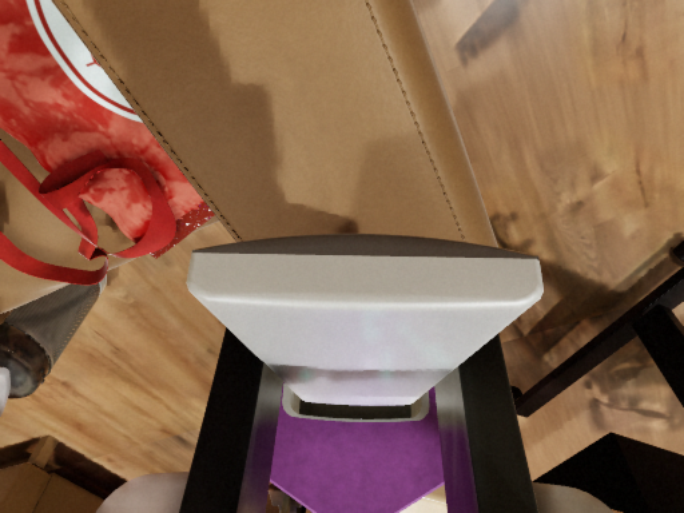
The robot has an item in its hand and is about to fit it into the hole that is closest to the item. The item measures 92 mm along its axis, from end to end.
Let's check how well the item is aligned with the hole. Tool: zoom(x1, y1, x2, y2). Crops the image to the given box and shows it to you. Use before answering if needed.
zoom(160, 110, 550, 500)
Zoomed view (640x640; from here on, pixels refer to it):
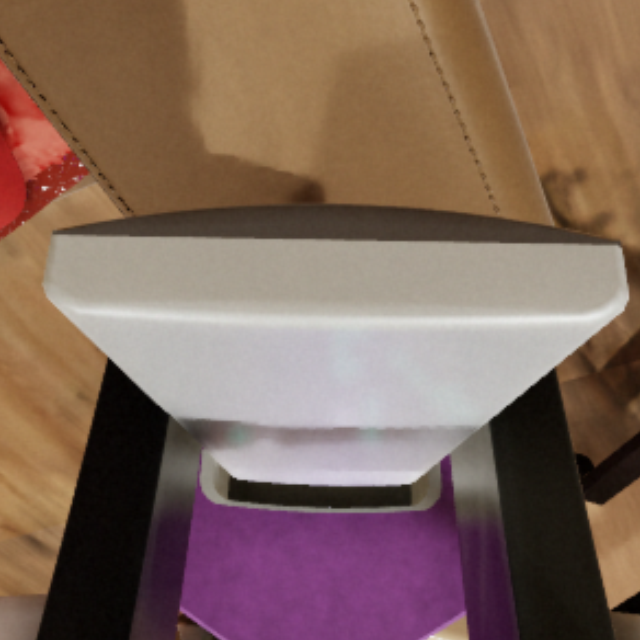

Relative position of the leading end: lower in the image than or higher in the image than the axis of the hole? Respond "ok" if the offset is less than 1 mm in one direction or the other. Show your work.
Leading end at [323, 462], hole at [320, 469]
Gap along the axis ≈ 5.6 mm
Pushed straight in, it lands at [323, 467]
Its miss has a component of 2.2 px toward the top of the picture
Scale that way ≈ 5.92 px/mm
Offset = 2.2 / 5.92 = 0.4 mm
=> ok

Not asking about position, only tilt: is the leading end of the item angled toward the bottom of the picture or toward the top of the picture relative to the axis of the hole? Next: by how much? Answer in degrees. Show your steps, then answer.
Leading end at [323, 462]
50 mm back along its center line: [325, 405]
If it were straight, that would be at [328, 381]
The difference has a component of 23.2 px toward the bottom of the picture
At about 9.24 px/mm, that's 23.2 / 9.24 = 2.5 mm
Its back end leans asin(2.5 / 50) = 3° that way, so its leading end points toward the top of the picture
=> Up, 3°

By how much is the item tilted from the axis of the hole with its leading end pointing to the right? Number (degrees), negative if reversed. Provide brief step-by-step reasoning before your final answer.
Leading end at [323, 462]
50 mm back along its center line: [325, 405]
If it were straight, that would be at [328, 381]
The difference has a component of 3.1 px to the left
At about 9.36 px/mm, that's 3.1 / 9.36 = 0.3 mm
Its back end leans asin(0.3 / 50) = 0° that way
=> 0
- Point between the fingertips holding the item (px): [325, 374]
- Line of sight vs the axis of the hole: 9°
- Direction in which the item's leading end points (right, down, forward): [0.03, 0.39, 0.92]
